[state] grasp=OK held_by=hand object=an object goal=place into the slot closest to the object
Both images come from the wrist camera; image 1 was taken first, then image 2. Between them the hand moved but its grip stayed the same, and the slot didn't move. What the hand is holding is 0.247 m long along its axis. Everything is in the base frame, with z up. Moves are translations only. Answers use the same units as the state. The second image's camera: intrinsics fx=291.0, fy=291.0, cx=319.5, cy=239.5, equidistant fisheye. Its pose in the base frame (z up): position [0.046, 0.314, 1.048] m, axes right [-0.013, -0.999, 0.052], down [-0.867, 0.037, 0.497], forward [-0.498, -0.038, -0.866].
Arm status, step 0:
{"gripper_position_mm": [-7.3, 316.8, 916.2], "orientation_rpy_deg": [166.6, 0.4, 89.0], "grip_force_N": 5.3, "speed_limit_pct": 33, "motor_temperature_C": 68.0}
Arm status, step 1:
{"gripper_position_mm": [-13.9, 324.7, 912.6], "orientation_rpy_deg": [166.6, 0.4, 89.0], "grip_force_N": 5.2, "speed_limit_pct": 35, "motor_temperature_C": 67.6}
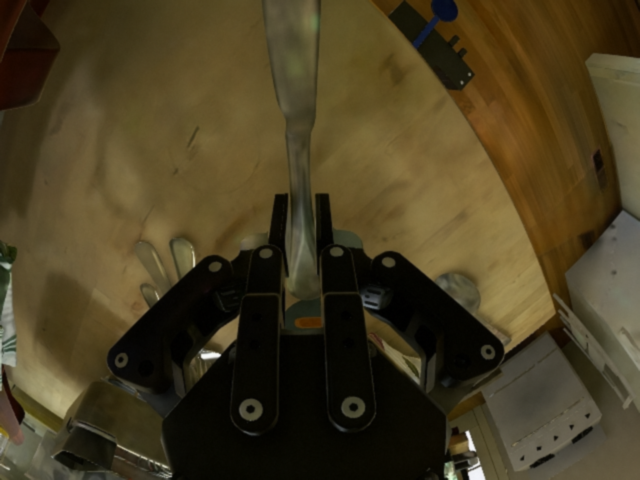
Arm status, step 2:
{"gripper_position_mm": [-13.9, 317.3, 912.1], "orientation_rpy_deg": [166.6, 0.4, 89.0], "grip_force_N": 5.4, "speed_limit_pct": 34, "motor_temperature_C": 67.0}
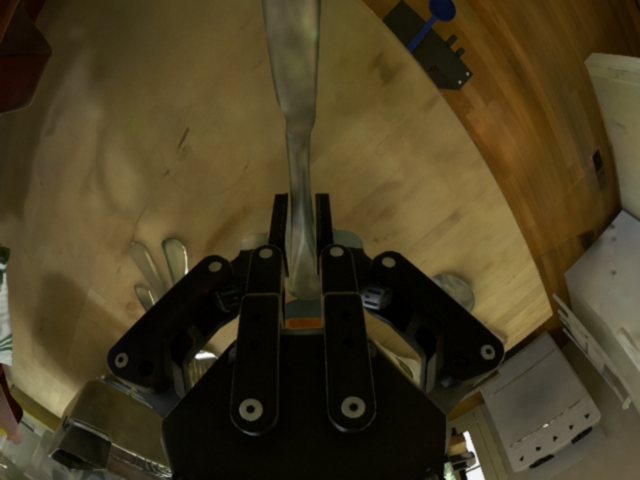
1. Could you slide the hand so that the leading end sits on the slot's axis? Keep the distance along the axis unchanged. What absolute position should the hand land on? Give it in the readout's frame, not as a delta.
[-13.9, 317.0, 923.6]
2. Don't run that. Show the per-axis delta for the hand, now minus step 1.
[0.0, -7.4, -0.5]
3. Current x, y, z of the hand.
[-13.9, 317.3, 912.1]
